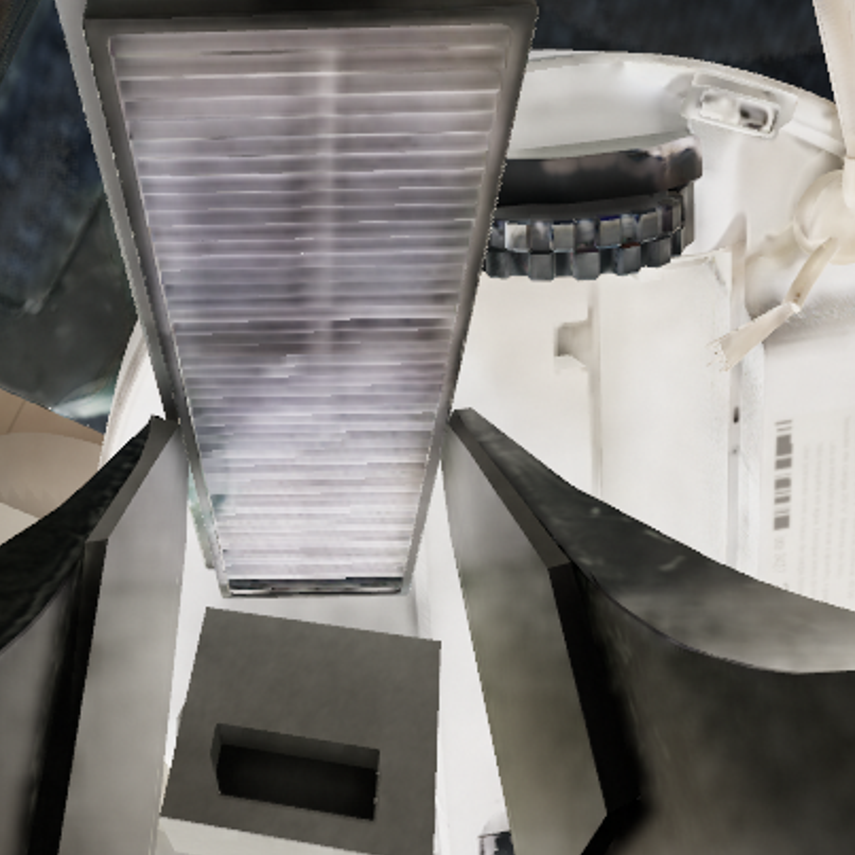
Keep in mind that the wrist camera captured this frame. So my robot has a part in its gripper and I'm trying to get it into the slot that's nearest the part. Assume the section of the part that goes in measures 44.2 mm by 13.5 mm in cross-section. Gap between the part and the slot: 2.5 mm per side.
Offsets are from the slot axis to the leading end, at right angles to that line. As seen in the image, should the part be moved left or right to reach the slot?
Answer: Left

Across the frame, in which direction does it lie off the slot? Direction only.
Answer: right

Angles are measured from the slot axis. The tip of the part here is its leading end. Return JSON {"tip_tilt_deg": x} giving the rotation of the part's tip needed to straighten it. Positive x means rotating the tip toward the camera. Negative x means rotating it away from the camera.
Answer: {"tip_tilt_deg": 5}

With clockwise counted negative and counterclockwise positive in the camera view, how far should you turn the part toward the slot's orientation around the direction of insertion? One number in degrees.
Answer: -9°

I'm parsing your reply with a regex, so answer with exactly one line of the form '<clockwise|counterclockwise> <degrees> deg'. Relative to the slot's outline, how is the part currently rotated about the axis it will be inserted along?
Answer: counterclockwise 9 deg

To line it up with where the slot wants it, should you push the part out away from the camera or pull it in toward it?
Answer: Pull in

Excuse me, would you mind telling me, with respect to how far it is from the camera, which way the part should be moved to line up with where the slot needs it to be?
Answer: Nearer the camera

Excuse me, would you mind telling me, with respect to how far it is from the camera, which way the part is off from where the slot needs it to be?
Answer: Too far from the camera
